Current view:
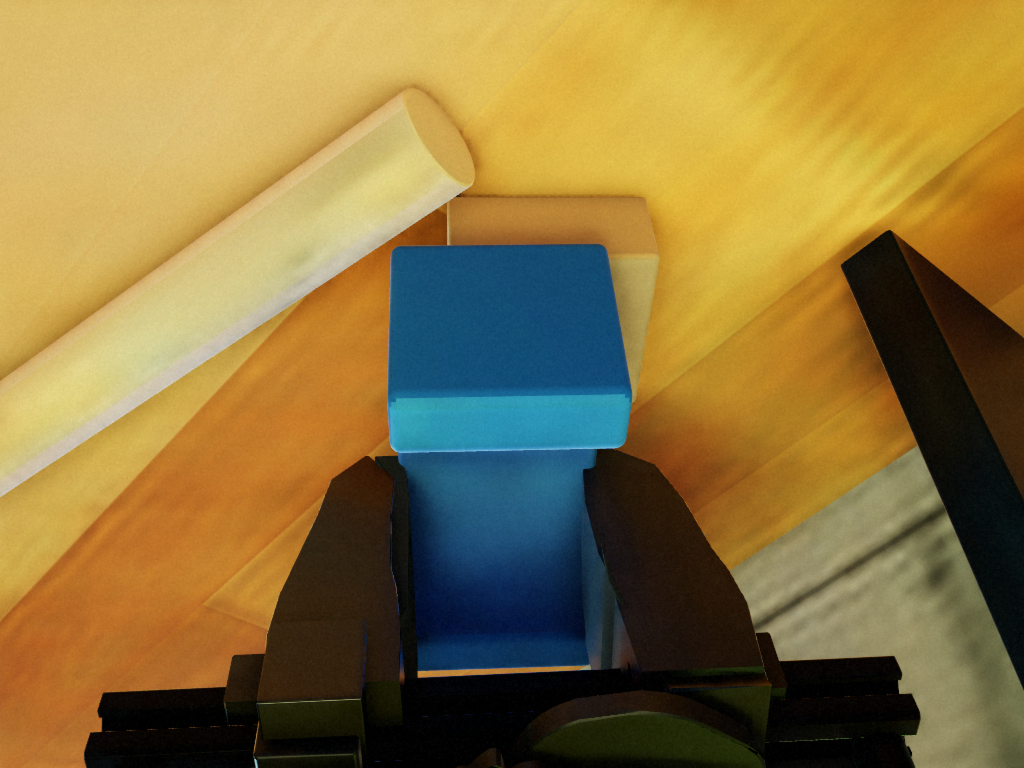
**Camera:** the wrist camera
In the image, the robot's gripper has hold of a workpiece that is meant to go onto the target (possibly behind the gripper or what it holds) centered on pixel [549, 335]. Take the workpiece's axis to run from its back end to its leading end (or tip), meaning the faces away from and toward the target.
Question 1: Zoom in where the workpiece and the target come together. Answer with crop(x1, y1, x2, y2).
crop(320, 140, 870, 690)
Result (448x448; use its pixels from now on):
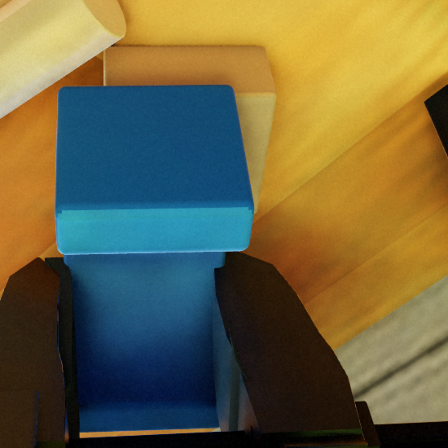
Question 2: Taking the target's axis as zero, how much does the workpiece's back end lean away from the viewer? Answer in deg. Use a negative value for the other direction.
0
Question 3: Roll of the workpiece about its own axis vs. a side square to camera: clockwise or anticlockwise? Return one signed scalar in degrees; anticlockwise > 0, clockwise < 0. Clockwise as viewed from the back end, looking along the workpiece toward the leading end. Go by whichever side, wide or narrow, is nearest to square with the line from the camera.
-4
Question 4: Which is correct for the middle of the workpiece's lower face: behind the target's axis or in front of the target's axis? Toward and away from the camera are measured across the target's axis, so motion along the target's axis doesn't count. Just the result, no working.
Behind
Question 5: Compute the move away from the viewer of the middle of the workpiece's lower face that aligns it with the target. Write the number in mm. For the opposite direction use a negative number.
-10
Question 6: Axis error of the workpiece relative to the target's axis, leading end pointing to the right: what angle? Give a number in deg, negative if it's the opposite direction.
0
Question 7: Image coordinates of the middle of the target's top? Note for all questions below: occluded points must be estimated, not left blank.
(186, 158)
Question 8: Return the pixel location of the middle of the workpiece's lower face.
(142, 208)
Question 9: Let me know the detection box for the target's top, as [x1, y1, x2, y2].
[104, 91, 277, 219]
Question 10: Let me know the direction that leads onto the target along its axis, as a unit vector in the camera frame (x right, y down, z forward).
[-0.06, -0.70, 0.71]
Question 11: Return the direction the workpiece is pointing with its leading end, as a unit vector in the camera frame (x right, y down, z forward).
[-0.06, -0.71, 0.70]
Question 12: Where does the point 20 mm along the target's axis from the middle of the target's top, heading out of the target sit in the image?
(196, 241)
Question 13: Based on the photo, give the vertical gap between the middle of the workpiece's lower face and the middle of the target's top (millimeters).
2 mm
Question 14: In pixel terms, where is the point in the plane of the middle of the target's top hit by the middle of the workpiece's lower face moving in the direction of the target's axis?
(141, 202)
